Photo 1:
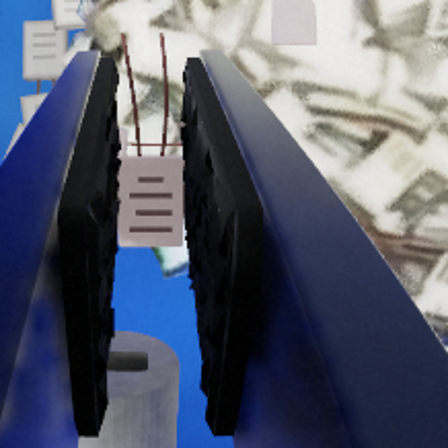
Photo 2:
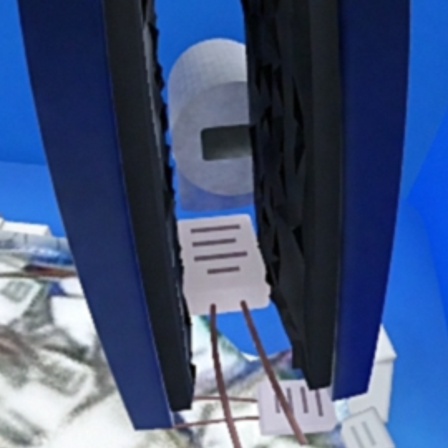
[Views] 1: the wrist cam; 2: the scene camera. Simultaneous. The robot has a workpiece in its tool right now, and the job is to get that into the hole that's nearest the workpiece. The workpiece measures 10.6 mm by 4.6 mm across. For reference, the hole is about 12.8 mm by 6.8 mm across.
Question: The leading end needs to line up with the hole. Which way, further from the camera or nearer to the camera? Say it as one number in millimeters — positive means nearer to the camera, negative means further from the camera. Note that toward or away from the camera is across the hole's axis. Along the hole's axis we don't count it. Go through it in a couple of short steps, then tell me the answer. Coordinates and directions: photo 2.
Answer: Photo 2: leading end at (213, 227), hole at (236, 141)
Photo 1: leading end at (150, 243), hole at (111, 361)
Let g be the gap along the axis, d the offset away from photo 2's camera, and s the offset to the right in photo 2
s ≈ -7.0 mm
In photo 2 it looks 10.7 mm out along the axis: 0.48 g + 0.87 d + 0.08 s = 10.7
In photo 1 it looks 19.1 mm out along the axis: 0.86 g + 0.5 d - 0.05 s = 19.1
Solving: g = 21.0 mm, d = 1.3 mm
Answer: 1.3
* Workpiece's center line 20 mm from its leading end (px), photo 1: (150, 123)
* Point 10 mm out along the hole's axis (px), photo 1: (110, 310)
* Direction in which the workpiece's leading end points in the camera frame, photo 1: [0.02, 0.97, 0.23]
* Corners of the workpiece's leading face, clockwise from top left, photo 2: (175, 218), (249, 211), (249, 235), (178, 242)
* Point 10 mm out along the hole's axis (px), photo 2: (245, 169)
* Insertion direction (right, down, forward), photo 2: [-0.16, -0.46, 0.87]
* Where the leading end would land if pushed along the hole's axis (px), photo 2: (200, 157)
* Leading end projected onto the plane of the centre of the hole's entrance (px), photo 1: (149, 354)
